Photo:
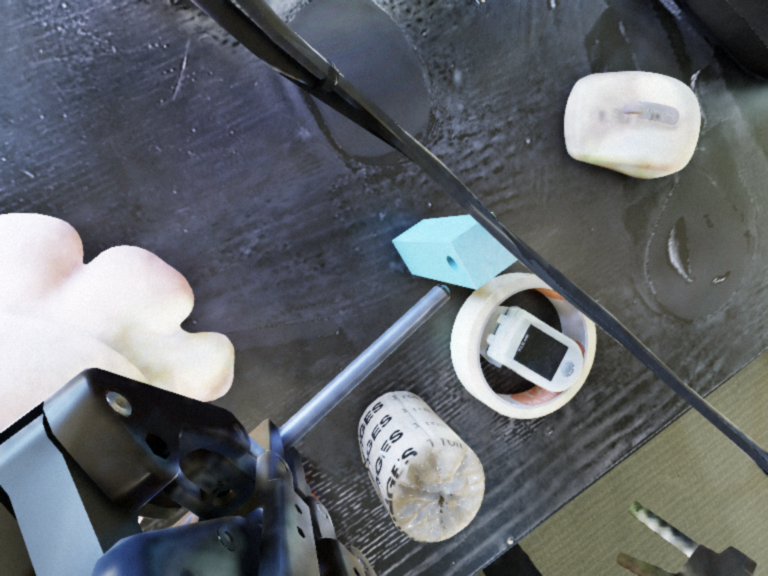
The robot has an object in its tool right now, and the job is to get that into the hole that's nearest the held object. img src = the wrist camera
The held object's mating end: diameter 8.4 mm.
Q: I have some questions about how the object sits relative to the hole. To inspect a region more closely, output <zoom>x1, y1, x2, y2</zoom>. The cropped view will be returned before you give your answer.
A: <zoom>370, 230, 500, 360</zoom>
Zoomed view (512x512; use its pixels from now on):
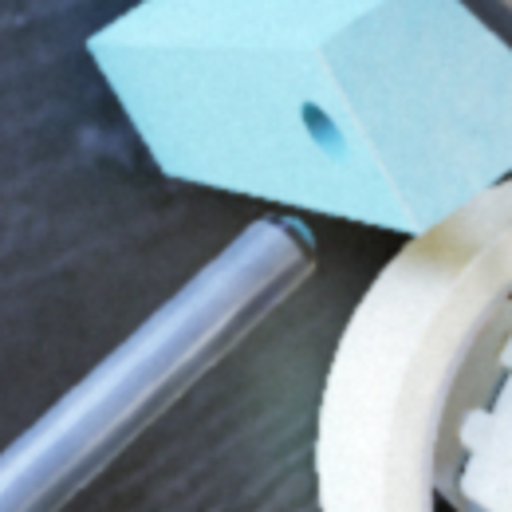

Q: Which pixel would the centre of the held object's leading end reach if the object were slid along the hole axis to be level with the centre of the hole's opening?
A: (370, 180)

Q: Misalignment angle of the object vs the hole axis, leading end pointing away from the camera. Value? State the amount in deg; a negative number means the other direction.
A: +6

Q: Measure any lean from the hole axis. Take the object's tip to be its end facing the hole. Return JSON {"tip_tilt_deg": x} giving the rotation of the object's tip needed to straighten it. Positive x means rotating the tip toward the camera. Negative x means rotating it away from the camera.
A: {"tip_tilt_deg": 6}

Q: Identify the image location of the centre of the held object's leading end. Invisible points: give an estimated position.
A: (303, 228)

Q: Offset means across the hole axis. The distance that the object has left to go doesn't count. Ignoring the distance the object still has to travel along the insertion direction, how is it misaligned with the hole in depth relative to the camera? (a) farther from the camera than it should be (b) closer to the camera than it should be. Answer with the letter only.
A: b

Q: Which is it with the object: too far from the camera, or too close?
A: Too close to the camera, 3.2 mm.

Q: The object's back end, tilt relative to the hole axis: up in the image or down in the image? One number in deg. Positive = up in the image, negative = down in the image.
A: -7

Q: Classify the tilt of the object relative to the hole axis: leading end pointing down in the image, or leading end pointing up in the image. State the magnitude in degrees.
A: 7 degrees up

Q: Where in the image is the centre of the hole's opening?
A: (325, 134)

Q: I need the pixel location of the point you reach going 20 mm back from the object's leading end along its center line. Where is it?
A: (180, 342)
